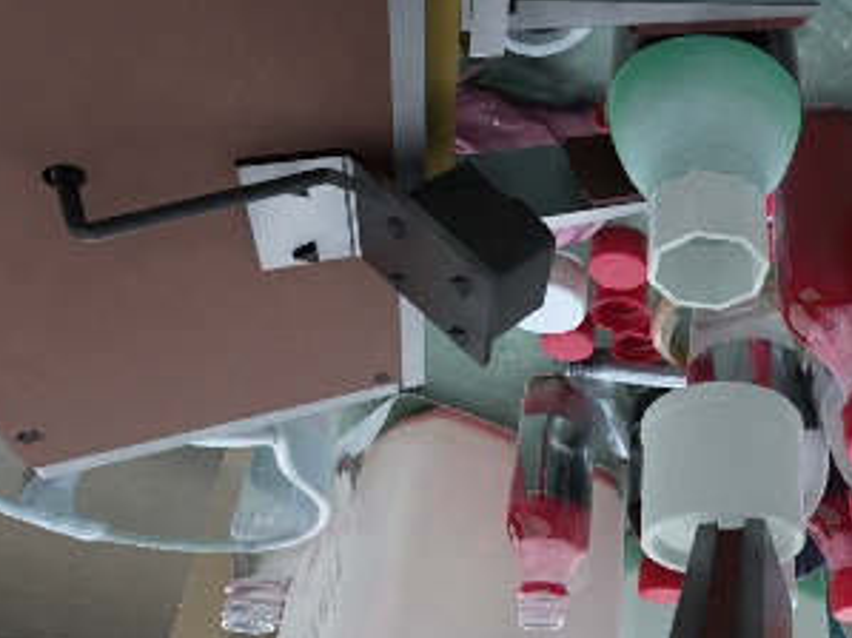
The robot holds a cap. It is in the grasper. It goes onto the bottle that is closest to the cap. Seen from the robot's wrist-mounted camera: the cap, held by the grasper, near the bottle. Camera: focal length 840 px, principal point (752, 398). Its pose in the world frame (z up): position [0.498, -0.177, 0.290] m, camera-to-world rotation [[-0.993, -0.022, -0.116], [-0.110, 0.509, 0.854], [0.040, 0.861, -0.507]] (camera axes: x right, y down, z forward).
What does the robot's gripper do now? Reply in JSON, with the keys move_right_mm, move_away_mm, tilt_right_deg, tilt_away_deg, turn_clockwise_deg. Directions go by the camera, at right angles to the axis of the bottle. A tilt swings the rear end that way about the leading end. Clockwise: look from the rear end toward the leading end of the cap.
{"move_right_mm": -2.2, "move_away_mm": -5.9, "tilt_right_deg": 1, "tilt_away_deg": 3, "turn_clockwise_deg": 0}
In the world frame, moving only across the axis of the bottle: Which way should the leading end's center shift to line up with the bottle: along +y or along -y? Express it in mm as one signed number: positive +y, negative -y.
-5.7
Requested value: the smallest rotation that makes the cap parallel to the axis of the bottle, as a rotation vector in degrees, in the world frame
[-3, -1, 0]
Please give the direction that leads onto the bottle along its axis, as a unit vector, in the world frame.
[0.00, 0.00, -1.00]
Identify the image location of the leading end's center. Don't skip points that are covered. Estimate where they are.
(722, 421)
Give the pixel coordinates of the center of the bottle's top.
(708, 272)
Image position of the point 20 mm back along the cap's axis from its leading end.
(723, 515)
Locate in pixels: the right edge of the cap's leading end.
(801, 420)
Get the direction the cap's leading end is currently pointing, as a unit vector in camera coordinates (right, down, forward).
[-0.03, -0.83, 0.55]
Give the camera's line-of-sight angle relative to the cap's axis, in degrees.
58°
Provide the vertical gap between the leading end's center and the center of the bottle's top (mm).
32.3 mm
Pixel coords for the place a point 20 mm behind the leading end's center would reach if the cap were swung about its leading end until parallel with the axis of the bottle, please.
(724, 517)
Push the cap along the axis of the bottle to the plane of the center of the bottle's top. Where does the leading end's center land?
(718, 290)
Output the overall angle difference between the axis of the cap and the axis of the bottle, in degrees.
3°
